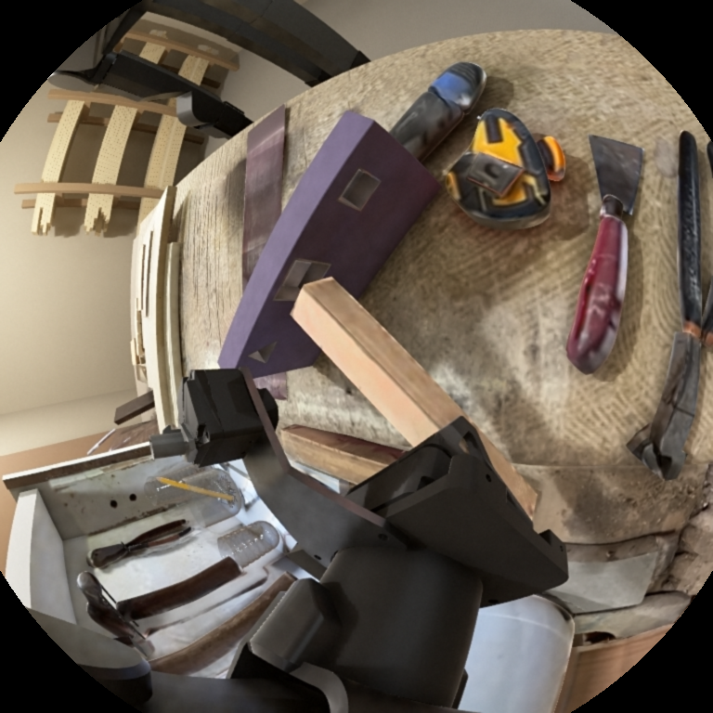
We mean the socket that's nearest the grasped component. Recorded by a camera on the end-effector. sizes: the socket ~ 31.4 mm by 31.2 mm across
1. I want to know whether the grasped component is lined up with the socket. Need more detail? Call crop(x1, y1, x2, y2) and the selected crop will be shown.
crop(220, 240, 430, 450)
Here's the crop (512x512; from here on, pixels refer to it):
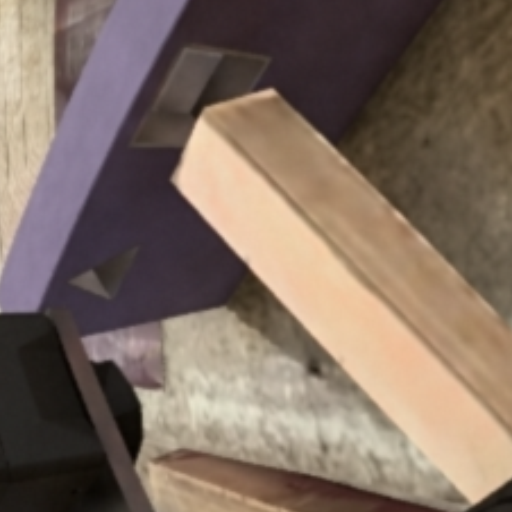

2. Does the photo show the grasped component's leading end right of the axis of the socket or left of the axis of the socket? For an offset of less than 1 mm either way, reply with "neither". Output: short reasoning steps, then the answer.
Leading end at [221, 133], socket at [201, 100]
Gap along the axis ≈ 13.2 mm
Pushed straight in, it lands at [196, 104]
Its miss has a component of 6.3 px left
Scale that way ≈ 3.6 px/mm
Offset = 6.3 / 3.6 = 1.8 mm
Final answer: left

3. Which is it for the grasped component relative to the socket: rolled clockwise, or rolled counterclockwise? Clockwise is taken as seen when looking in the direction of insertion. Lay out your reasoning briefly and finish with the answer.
Across its leading end, its midline runs from [204, 167] to [239, 97]
Matched to the socket, that would run from [198, 168] to [246, 96]
So it's rolled about 11° counterclockwise
Final answer: counterclockwise

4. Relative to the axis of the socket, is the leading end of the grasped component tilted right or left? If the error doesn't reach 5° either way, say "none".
none

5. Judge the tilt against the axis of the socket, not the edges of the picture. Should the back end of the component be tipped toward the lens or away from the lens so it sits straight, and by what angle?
Toward the lens, 10°

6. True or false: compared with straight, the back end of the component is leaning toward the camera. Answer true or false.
false
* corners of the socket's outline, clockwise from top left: [184, 47], [266, 60], [215, 144], [134, 142]
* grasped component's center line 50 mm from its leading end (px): [349, 266]
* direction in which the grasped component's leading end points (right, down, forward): [-0.68, -0.72, 0.16]
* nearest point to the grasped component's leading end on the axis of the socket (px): [226, 129]
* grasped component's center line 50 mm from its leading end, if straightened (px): [334, 267]
